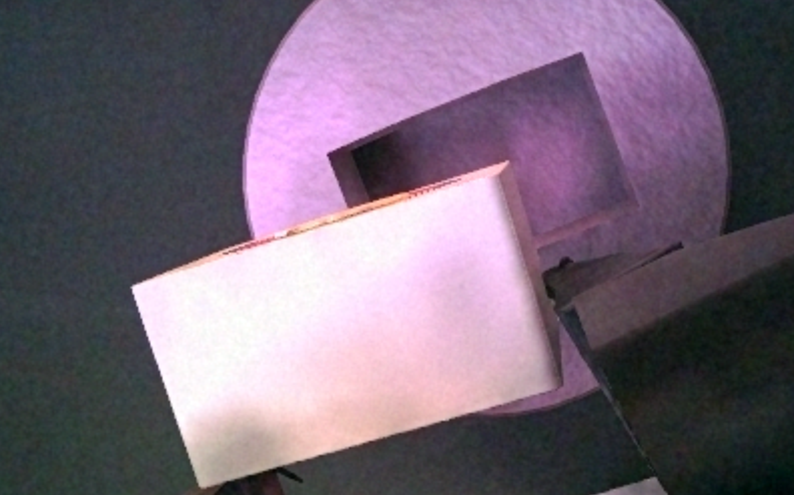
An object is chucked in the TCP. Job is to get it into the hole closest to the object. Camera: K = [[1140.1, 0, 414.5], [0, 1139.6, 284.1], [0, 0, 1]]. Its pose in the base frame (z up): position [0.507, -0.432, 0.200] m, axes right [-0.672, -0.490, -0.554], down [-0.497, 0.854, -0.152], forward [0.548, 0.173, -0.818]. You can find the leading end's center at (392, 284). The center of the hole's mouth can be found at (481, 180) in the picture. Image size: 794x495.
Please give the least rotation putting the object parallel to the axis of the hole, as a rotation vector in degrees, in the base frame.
[0, 0, 0]
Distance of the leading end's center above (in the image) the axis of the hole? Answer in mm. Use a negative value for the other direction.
-12
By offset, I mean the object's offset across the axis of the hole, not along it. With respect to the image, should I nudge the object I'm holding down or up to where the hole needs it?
up
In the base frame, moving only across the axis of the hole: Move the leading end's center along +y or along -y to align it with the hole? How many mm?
15 mm -y
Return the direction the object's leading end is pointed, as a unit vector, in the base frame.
[0.53, 0.00, -0.85]
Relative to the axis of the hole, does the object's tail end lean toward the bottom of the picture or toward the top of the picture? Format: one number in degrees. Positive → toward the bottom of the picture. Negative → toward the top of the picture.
0
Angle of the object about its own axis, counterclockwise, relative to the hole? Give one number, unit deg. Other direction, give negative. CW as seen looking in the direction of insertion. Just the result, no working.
-4
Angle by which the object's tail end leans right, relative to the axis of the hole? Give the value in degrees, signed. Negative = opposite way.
0
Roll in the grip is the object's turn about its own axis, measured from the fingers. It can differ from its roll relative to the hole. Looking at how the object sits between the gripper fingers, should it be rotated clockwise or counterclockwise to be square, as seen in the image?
Counterclockwise
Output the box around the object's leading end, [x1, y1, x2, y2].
[229, 160, 558, 401]
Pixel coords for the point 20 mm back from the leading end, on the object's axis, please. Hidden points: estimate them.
(368, 308)
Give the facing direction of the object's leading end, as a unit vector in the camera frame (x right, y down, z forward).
[0.11, -0.14, 0.98]
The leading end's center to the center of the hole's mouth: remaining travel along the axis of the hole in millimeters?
Hard to tell when looking along the axis: about 27 to 46 mm. A look from the side would settle it.
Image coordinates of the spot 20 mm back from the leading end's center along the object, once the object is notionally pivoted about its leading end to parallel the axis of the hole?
(368, 308)
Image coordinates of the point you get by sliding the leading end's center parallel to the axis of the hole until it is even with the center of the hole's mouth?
(417, 257)
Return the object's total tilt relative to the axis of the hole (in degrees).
0
